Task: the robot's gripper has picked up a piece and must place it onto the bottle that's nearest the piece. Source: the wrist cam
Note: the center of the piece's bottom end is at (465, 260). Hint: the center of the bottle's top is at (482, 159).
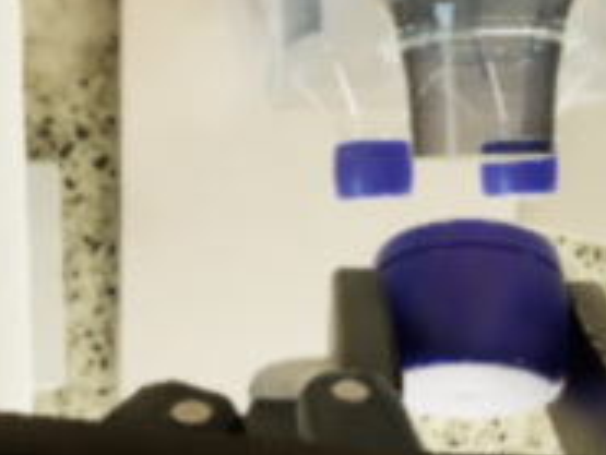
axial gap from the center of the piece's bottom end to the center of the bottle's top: 1.6 cm

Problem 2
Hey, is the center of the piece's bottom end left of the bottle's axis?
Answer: yes

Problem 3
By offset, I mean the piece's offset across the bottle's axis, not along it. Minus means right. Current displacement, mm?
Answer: 3 mm

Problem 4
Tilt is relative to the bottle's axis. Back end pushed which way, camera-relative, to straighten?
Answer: Away from the camera.

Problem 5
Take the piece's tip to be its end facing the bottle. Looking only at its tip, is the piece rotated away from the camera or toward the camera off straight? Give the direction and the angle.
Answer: Away from the camera, 28°
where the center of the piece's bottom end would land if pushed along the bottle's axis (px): (463, 158)
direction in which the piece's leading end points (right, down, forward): [0.05, -0.89, 0.44]
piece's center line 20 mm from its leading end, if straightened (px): (468, 386)
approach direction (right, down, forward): [-0.02, -1.00, -0.02]
